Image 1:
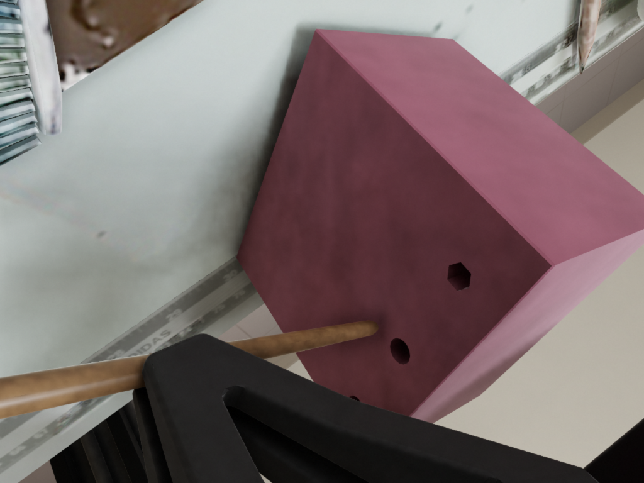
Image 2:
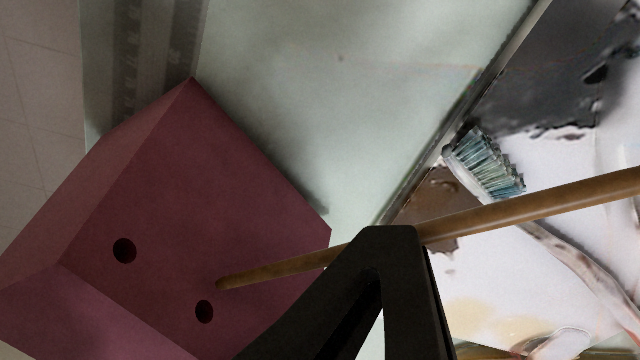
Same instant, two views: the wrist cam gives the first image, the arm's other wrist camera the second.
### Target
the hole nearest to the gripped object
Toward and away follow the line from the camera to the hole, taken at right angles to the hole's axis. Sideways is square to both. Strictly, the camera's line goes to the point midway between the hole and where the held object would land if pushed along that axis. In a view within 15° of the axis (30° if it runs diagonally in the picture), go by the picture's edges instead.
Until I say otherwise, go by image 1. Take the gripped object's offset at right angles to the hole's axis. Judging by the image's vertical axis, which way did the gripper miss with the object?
Up
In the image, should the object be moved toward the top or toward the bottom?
Bottom
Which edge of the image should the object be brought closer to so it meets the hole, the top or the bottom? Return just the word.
bottom
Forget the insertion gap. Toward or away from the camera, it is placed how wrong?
Too far away from the camera
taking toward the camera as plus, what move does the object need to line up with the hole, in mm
+3.4 mm
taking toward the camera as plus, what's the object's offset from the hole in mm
-3.4 mm
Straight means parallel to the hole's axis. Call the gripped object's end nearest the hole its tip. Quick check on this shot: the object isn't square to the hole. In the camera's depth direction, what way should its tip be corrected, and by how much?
Toward the camera, 7°
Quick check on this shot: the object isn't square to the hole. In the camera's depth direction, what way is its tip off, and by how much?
Away from the camera, 7°
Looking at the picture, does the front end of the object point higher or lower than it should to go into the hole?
lower
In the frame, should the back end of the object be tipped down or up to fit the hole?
down
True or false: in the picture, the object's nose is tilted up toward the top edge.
False
